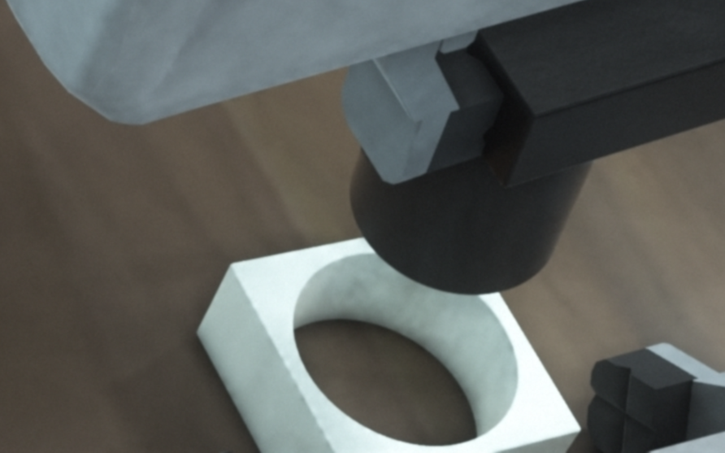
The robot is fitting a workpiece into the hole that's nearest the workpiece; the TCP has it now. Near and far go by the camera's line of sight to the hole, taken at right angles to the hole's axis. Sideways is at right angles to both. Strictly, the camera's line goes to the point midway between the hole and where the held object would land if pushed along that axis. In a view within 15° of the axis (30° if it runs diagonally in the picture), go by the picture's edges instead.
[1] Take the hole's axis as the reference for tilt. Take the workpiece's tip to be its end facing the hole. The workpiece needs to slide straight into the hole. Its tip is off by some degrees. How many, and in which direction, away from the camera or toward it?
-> 7 degrees, away from the camera.
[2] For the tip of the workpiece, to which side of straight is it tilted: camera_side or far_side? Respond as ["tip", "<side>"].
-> ["tip", "far_side"]
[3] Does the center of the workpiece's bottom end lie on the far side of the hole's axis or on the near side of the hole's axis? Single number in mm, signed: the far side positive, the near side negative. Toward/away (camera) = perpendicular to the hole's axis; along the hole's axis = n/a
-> 3.9
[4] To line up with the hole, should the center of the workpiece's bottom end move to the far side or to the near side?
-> Near side
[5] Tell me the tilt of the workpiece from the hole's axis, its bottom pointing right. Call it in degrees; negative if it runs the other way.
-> 5
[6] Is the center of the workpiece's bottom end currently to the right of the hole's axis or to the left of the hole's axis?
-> Left
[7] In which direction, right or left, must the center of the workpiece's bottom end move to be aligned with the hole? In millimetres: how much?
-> 4.7 mm right
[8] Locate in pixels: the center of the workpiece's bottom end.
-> (454, 207)
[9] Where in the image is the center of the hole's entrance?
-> (406, 347)
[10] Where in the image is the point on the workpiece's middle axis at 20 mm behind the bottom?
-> (484, 133)
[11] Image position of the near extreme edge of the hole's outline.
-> (362, 425)
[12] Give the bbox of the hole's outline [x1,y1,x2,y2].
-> [293, 252, 517, 446]
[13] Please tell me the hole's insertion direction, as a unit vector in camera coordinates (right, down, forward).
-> [-0.36, 0.64, 0.67]
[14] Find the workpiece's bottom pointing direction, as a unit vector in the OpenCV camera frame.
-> [-0.24, 0.62, 0.75]
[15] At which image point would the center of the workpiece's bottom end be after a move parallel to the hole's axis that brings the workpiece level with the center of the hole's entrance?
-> (391, 319)
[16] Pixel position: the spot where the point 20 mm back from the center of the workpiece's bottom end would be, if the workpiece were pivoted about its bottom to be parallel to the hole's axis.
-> (499, 130)
